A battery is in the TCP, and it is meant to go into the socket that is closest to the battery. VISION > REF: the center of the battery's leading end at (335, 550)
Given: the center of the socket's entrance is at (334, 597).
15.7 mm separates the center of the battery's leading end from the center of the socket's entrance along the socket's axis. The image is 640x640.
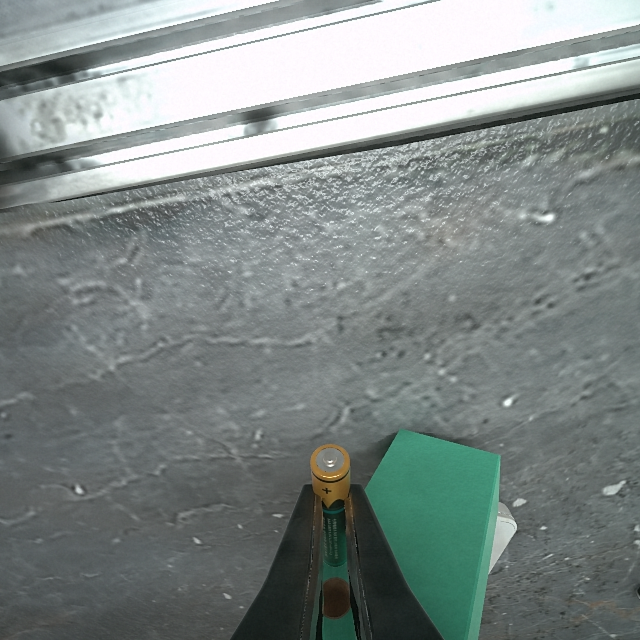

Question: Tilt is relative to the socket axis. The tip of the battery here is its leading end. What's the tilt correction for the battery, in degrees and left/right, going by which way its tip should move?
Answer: 4° right
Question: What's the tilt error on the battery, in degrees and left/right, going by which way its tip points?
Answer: 4° left
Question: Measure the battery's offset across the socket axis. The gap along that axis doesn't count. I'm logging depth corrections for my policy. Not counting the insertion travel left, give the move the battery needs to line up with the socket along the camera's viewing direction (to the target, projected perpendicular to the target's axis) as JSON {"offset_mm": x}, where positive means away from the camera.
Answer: {"offset_mm": -4}
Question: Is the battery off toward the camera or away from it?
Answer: away
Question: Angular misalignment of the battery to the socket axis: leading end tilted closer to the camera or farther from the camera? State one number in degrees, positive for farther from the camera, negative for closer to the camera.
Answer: 10
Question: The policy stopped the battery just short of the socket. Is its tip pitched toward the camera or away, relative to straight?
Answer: Its tip is pitched away from the camera.
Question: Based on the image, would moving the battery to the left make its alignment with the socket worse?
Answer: No
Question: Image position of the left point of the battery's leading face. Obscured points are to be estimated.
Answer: (319, 553)
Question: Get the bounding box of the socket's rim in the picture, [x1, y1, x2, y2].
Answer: [318, 578, 351, 617]
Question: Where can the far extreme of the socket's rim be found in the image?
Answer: (331, 579)
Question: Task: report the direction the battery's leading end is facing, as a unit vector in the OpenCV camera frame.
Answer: [0.05, 0.88, 0.48]
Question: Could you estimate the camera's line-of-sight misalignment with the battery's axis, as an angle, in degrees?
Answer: 26
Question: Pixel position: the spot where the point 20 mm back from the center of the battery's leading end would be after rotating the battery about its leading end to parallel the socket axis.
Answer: (326, 503)
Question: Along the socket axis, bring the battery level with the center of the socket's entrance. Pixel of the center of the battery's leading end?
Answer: (341, 582)
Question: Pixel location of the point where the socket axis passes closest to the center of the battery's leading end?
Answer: (327, 564)
